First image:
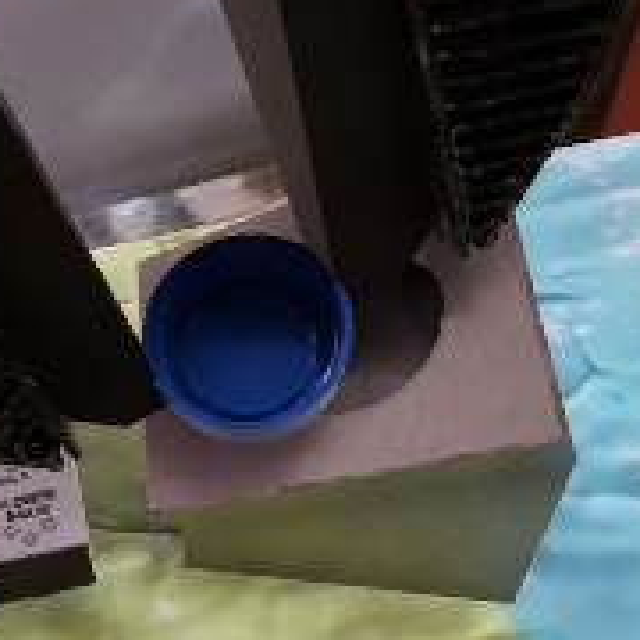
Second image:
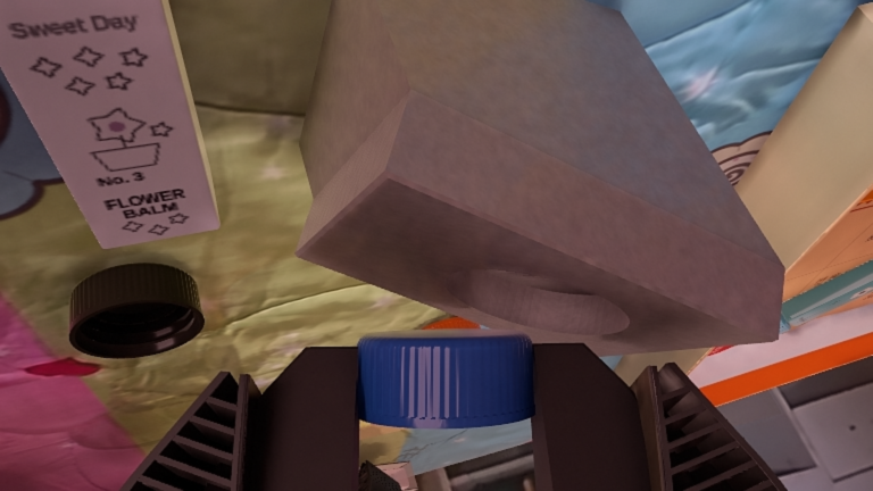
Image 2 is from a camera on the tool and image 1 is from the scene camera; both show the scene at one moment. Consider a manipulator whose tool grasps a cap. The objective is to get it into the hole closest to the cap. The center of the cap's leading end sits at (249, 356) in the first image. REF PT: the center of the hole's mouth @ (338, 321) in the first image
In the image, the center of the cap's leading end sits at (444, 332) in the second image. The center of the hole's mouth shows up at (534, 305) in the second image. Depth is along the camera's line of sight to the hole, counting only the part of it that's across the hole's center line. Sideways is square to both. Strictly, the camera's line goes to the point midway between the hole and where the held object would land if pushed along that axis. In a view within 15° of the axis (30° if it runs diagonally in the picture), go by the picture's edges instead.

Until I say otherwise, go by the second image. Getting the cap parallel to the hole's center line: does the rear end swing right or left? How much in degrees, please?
15° left
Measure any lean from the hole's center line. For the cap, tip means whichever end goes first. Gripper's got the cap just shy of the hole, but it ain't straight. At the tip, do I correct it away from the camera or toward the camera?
Away
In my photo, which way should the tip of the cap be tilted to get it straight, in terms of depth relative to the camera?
Away from the camera
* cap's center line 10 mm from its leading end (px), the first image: (245, 337)
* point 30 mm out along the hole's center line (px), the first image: (268, 244)
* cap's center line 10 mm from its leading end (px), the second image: (445, 388)
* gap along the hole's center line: 9.0 mm
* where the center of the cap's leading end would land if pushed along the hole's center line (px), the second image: (456, 285)
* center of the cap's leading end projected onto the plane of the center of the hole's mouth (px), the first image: (270, 373)
